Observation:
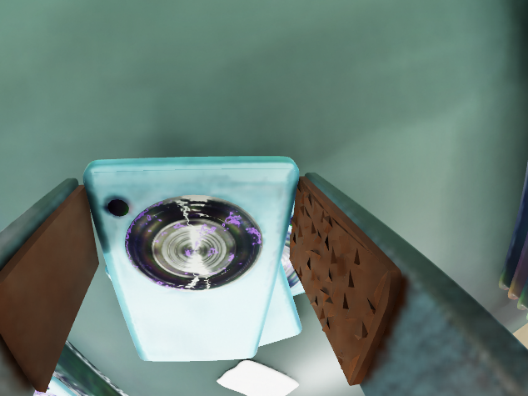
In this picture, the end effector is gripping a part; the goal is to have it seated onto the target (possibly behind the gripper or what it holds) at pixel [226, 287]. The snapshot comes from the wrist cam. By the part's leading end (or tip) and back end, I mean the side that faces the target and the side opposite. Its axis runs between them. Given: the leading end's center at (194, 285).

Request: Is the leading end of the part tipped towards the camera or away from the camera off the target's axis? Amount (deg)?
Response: towards, 11°
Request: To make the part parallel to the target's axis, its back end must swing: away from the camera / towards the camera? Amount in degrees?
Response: towards, 11°
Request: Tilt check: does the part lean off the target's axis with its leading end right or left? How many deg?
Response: left, 1°
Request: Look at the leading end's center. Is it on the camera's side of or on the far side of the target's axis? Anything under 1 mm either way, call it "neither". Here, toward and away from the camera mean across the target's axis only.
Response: camera's side
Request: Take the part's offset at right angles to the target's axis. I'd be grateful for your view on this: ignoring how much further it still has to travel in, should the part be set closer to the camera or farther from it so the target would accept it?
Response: farther
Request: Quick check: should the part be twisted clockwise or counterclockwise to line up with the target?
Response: counterclockwise
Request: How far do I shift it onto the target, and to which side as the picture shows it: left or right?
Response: 13 mm to the right
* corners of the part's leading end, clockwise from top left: (84, 158), (297, 154), (254, 347), (140, 350)
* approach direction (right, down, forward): [-0.03, -0.45, 0.89]
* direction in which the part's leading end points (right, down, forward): [-0.05, -0.62, 0.79]
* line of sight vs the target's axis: 42°
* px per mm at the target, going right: 2.1
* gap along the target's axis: 27 mm
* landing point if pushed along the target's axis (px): (195, 244)
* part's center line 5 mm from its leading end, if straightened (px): (194, 294)
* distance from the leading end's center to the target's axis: 29 mm
